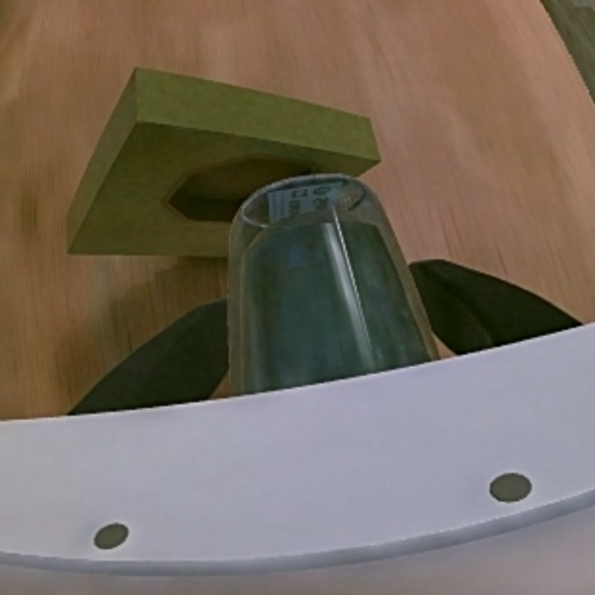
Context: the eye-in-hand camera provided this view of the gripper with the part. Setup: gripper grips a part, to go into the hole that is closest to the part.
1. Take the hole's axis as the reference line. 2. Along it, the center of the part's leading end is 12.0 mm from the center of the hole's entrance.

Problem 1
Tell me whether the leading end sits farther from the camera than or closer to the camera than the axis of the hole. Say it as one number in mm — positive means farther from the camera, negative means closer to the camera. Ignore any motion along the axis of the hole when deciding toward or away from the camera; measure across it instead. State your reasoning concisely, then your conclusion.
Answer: Leading end at (302, 201), hole at (244, 194)
Gap along the axis ≈ 12.0 mm
Pushed straight in, it lands at (296, 172)
Its miss has a component of 12.9 px closer to the camera
Scale that way ≈ 1.07 px/mm
Offset = 12.9 / 1.07 = 12.1 mm
So: -12.1

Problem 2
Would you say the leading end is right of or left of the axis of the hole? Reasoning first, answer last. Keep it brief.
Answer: Leading end at (302, 201), hole at (244, 194)
Gap along the axis ≈ 12.0 mm
Pushed straight in, it lands at (296, 172)
Its miss has a component of 55.4 px right
Scale that way ≈ 2.61 px/mm
Offset = 55.4 / 2.61 = 21.2 mm
So: Right
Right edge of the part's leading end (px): (366, 190)
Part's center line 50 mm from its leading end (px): (329, 337)
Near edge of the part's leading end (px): (301, 174)
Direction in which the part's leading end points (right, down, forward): [-0.19, -0.95, 0.25]
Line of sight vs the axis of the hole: 66°
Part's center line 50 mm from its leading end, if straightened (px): (329, 337)
